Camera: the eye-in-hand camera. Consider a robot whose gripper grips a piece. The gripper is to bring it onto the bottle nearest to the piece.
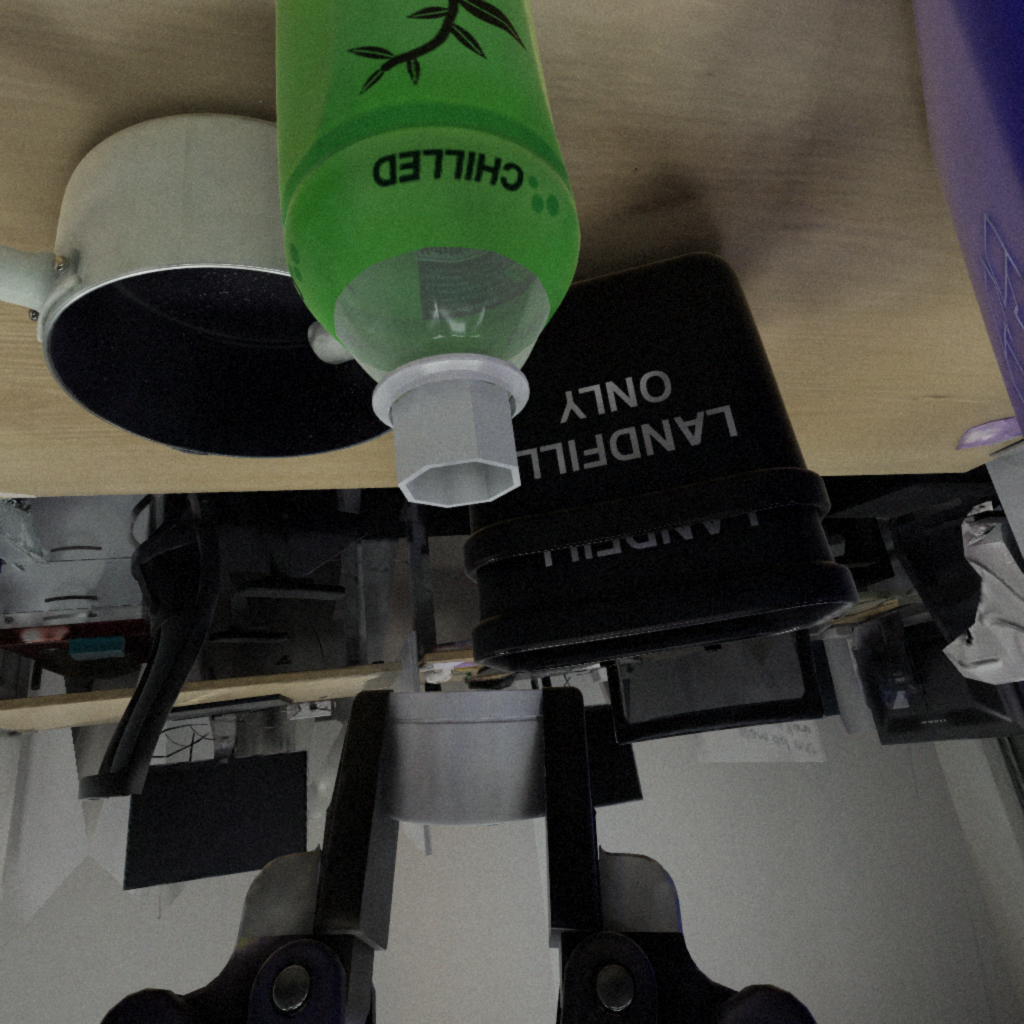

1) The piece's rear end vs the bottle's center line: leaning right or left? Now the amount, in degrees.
left, 6 degrees
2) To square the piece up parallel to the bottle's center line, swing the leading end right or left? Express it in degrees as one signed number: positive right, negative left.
-6
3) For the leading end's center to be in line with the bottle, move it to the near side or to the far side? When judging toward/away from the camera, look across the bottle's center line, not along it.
near side
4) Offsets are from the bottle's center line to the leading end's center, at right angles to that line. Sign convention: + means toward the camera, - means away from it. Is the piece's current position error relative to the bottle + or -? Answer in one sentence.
The error is -.
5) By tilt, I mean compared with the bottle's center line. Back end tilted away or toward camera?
away
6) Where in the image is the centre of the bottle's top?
(460, 485)
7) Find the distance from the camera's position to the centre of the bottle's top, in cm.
12.7 cm
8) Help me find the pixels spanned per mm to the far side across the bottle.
1.9
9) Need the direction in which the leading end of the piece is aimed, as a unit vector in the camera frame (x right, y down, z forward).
[-0.02, -0.96, 0.27]
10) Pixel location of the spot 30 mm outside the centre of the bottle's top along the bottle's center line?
(477, 638)
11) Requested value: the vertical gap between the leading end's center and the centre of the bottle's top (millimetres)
38.3 mm
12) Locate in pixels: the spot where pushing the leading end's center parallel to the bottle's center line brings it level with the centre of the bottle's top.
(449, 499)
